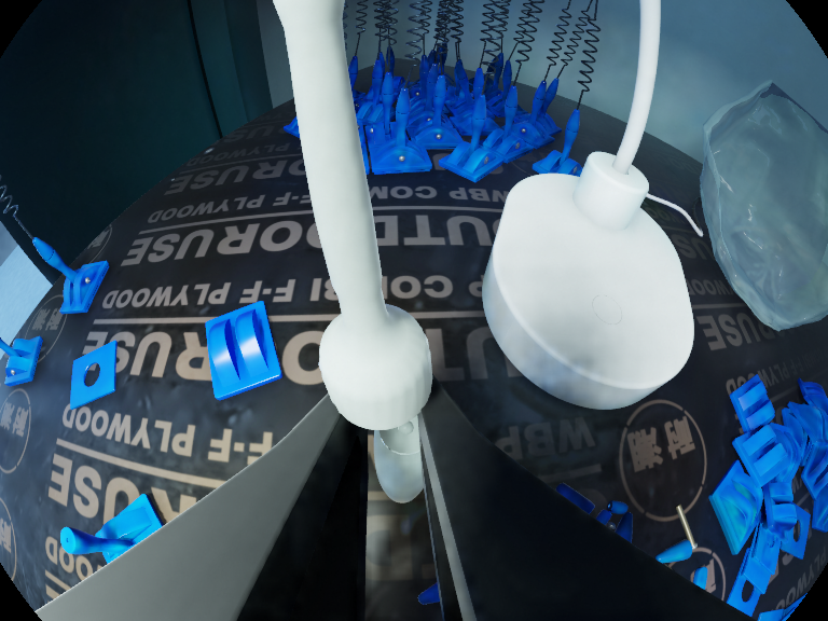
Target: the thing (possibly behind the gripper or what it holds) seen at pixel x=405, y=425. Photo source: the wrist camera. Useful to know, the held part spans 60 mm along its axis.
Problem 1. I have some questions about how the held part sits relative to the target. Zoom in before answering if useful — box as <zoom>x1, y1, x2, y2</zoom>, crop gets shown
<zoom>290, 240, 510, 460</zoom>
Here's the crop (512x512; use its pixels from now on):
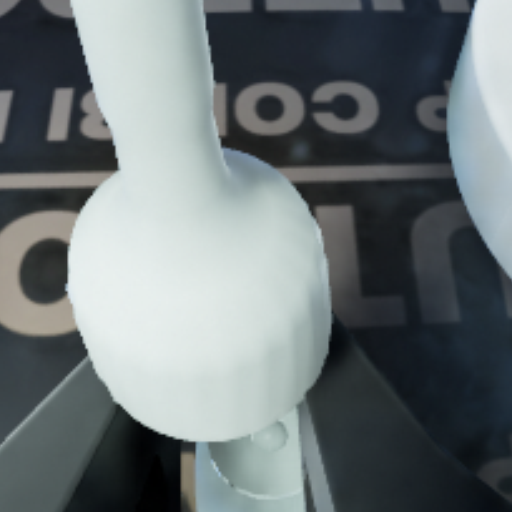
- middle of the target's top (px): (269, 431)
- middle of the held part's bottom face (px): (210, 330)
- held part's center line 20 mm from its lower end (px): (171, 163)
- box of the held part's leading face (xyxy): [94, 231, 331, 444]
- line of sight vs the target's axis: 15 degrees
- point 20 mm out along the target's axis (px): (274, 369)
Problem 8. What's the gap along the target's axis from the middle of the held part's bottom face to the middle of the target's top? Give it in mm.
Can't tell exactly from nearly end-on: about 20 to 31 mm. A side view would help.
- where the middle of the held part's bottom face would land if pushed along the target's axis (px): (223, 422)
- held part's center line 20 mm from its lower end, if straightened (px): (193, 187)
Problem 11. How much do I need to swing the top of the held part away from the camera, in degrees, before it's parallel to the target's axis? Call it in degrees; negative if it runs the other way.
-5
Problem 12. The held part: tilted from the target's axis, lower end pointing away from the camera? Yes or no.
no
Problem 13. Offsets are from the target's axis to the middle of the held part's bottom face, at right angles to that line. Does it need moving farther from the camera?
No.
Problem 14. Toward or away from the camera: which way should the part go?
Toward the camera
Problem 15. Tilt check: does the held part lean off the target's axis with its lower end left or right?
right
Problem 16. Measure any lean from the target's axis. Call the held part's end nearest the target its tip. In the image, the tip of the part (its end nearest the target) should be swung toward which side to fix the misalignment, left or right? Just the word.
left
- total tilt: 6 degrees
